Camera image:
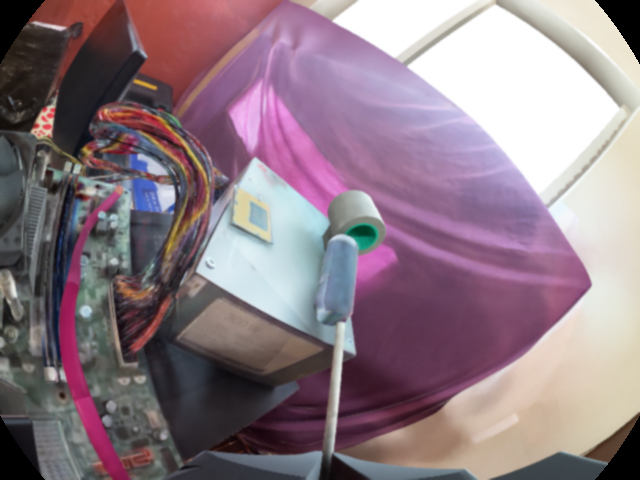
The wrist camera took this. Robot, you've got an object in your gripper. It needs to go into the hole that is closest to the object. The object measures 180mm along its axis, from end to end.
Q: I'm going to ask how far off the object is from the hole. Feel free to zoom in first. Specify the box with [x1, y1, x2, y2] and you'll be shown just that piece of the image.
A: [270, 190, 430, 350]
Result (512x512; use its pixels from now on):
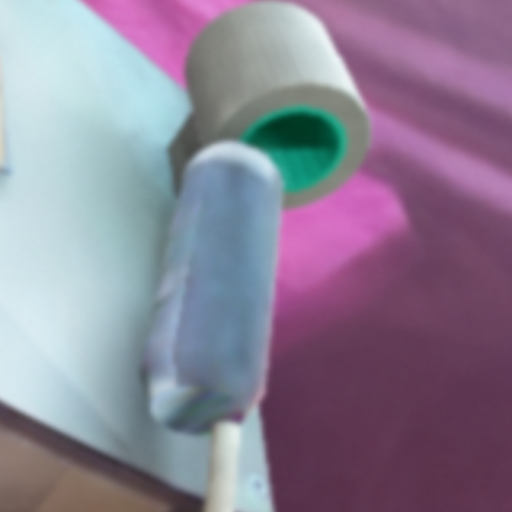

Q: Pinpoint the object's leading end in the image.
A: (234, 170)

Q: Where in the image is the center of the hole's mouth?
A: (291, 151)

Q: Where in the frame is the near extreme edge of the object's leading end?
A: (224, 137)

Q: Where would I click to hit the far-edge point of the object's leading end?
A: (244, 200)

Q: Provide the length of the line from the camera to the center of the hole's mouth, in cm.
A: 18.2 cm

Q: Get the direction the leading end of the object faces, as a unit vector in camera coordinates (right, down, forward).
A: [0.14, -0.64, 0.76]

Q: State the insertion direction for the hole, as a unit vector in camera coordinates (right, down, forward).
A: [-0.13, -0.67, 0.74]

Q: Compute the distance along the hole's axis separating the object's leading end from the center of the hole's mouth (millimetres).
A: 1.8 mm

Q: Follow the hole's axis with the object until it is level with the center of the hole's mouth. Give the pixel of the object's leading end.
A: (233, 165)

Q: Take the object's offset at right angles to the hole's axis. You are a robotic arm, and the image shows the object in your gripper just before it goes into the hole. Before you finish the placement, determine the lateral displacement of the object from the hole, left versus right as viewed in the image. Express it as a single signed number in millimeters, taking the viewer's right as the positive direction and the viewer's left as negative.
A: -13.3 mm

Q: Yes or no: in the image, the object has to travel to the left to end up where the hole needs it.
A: No

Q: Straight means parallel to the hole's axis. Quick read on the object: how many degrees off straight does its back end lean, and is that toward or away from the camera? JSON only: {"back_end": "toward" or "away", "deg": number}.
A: {"back_end": "toward", "deg": 7}

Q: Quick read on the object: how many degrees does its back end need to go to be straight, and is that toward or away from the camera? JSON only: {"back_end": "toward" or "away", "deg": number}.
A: {"back_end": "away", "deg": 7}

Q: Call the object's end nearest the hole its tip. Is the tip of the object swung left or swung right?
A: It's swung right.
